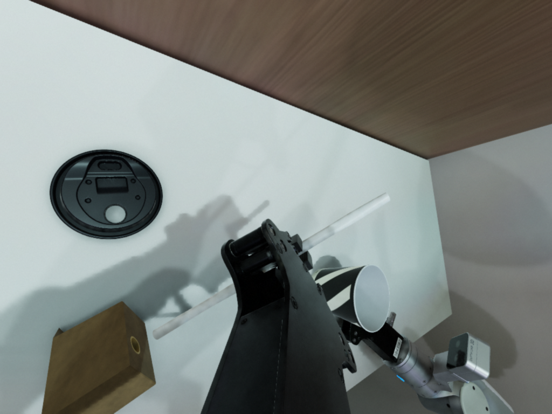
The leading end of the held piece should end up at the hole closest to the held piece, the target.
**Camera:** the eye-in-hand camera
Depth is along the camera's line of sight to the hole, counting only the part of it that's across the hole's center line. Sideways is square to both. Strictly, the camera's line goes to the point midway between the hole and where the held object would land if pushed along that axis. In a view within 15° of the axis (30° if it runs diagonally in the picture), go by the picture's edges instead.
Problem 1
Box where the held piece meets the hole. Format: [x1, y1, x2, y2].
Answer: [100, 280, 200, 380]
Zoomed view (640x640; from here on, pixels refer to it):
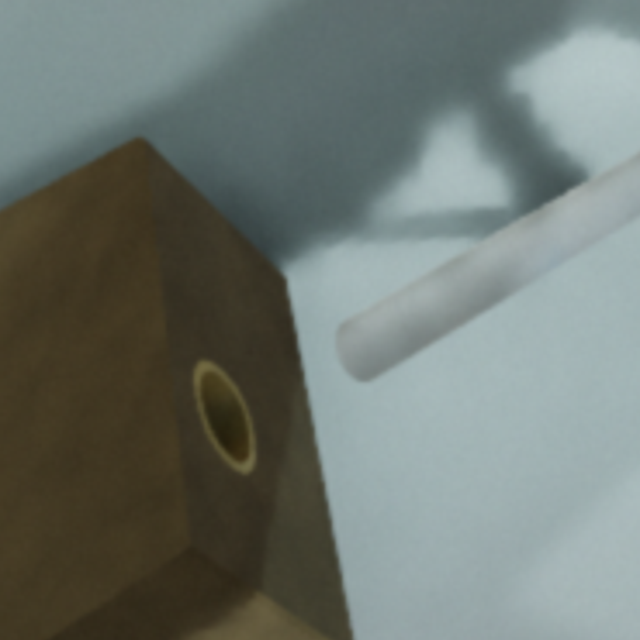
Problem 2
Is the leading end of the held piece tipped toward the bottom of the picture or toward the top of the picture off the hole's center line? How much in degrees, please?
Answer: 1° up
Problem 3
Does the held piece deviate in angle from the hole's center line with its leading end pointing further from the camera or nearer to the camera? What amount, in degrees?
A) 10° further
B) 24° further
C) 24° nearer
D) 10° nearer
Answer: B
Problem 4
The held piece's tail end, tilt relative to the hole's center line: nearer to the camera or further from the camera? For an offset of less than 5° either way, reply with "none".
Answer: Nearer
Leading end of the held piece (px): (359, 349)
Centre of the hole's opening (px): (225, 415)
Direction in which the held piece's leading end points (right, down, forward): [-0.86, 0.52, 0.02]
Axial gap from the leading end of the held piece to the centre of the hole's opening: 0.0149 m
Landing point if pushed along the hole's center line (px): (229, 430)
